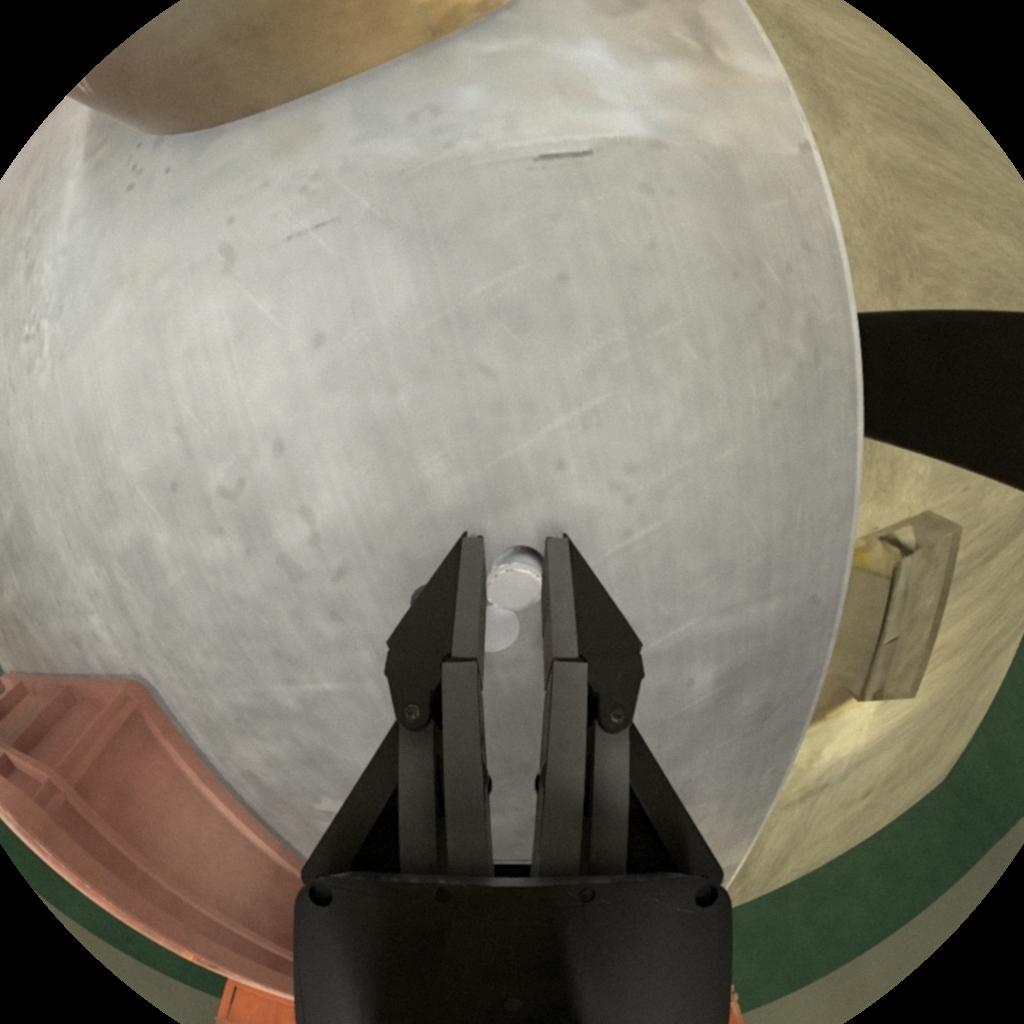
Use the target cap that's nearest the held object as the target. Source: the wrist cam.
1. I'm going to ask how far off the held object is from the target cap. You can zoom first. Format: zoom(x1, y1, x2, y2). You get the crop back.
zoom(460, 520, 580, 640)
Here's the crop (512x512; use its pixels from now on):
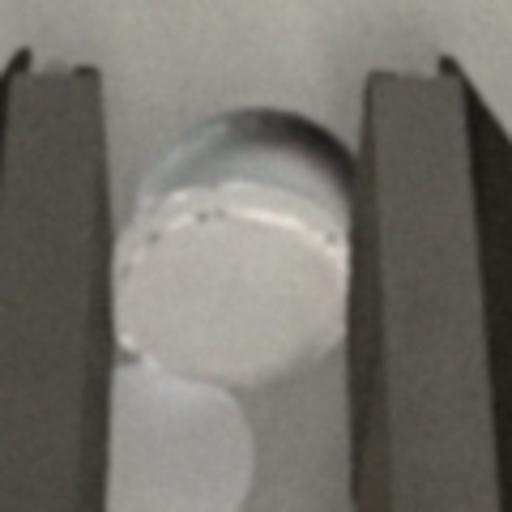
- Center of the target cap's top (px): (256, 232)
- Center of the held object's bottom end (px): (231, 280)
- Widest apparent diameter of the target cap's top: 245 px
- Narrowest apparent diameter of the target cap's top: 216 px
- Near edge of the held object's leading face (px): (219, 182)
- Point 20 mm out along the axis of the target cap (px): (272, 365)
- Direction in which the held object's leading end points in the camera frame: [-0.04, -0.51, 0.86]
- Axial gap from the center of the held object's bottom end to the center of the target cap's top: 4 mm
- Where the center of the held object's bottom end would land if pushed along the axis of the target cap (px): (228, 255)
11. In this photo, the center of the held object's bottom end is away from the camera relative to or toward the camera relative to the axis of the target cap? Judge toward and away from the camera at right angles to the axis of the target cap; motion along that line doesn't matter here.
Away
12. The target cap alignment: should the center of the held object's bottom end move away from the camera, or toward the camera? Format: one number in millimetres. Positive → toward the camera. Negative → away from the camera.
2
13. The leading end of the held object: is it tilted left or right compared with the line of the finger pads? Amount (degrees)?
Hard to tell from this view: probably between 6.0° left and 22.0° right. A closer look or another angle would help.
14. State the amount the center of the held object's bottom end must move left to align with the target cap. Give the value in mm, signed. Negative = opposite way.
-2
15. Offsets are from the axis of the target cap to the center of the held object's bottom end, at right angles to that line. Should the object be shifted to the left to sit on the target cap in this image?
No
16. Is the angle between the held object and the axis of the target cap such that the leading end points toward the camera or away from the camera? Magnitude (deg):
Toward, 12.2°
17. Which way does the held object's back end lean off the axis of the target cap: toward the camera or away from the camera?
Away
